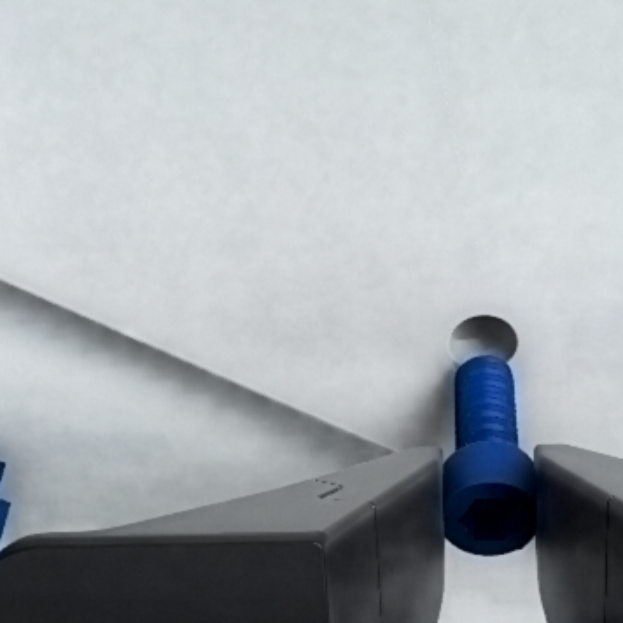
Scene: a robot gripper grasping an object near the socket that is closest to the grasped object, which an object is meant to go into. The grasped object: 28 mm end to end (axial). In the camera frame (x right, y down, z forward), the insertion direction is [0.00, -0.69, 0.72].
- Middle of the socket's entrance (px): [483, 344]
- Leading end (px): [483, 379]
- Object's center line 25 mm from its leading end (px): [489, 503]
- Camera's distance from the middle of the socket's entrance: 20.2 cm
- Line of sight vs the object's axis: 37.5 degrees
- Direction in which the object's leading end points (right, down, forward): [0.02, -0.69, 0.72]
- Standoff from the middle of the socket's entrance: 1.9 mm
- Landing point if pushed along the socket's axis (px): [483, 370]
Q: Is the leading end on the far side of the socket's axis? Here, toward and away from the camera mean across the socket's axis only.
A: Yes
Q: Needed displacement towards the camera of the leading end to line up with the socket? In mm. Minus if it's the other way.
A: +4.4
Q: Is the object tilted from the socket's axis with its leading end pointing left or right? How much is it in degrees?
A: Right, 1.1 degrees
